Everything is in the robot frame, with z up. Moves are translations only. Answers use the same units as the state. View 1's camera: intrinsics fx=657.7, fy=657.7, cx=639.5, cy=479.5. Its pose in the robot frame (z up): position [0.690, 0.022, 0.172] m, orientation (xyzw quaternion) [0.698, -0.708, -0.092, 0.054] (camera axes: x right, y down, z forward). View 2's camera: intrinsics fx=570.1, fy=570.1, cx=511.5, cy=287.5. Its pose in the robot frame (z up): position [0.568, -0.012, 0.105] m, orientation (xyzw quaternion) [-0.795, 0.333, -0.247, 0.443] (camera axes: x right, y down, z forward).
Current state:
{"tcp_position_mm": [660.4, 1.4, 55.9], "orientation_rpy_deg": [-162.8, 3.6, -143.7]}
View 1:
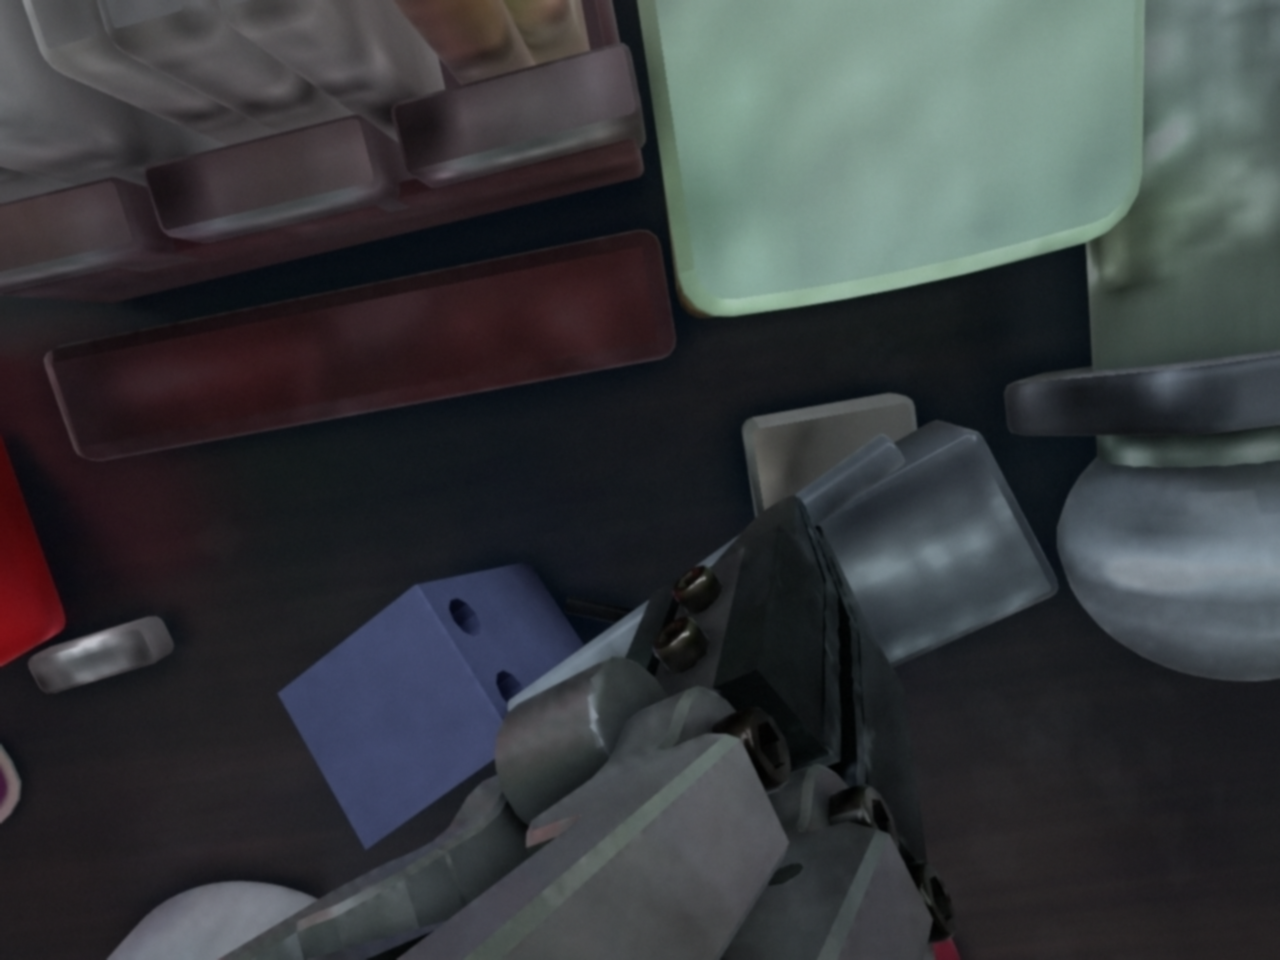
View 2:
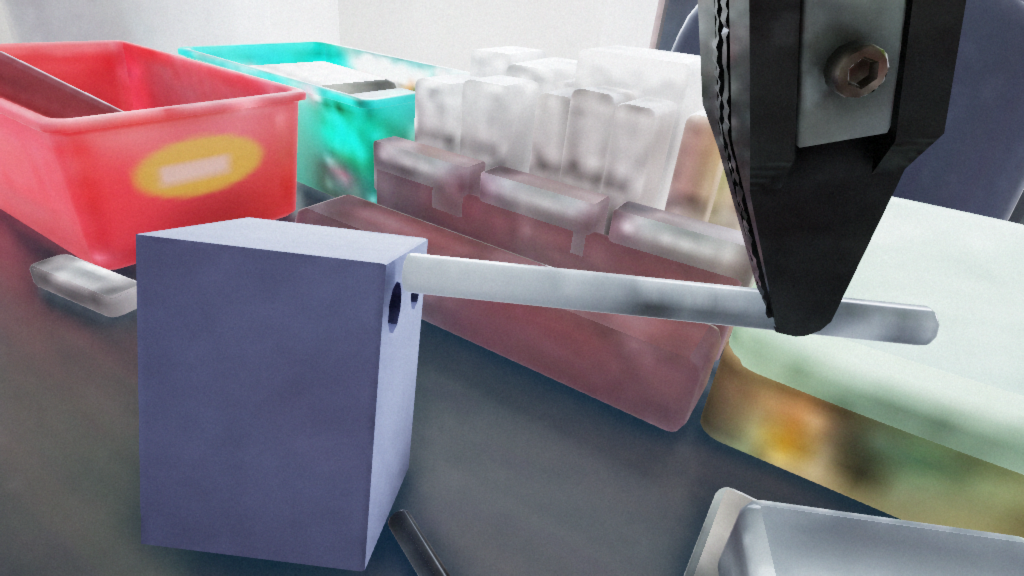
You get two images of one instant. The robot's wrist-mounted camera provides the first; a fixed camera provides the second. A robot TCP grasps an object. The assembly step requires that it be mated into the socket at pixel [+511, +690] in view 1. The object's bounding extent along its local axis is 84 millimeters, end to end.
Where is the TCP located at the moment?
[660.4, 1.4, 55.9]
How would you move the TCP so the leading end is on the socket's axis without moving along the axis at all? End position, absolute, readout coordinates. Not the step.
[662.1, 2.7, 47.6]
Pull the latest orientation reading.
[-162.8, 3.6, -143.7]
